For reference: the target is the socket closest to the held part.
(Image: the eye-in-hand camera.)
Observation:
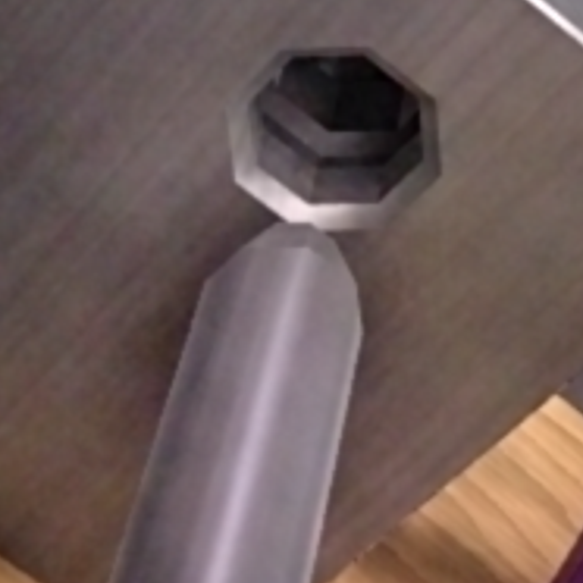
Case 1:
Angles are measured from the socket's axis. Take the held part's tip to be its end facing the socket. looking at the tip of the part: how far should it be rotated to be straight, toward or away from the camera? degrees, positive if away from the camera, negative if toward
+4.3°
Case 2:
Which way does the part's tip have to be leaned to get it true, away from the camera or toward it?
Away
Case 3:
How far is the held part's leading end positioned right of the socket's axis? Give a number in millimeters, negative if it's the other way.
-0.7
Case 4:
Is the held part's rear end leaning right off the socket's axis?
No
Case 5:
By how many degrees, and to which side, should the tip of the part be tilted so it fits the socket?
1.8° to the left
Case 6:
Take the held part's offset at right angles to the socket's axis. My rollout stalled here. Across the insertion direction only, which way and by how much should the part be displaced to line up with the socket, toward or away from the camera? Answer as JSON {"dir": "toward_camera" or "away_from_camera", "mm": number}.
{"dir": "toward_camera", "mm": 6.5}
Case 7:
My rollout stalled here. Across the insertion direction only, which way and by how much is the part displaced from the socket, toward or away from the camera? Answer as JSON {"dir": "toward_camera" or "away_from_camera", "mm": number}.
{"dir": "away_from_camera", "mm": 6.5}
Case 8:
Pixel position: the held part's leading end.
(299, 250)
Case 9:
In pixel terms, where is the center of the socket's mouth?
(335, 140)
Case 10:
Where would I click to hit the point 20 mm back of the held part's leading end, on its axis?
(230, 510)
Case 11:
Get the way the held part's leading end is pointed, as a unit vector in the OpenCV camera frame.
[0.18, -0.55, 0.82]
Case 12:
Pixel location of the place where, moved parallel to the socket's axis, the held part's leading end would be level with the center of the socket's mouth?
(301, 237)
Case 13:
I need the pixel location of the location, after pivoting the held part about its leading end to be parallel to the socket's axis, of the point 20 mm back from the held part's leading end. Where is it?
(248, 489)
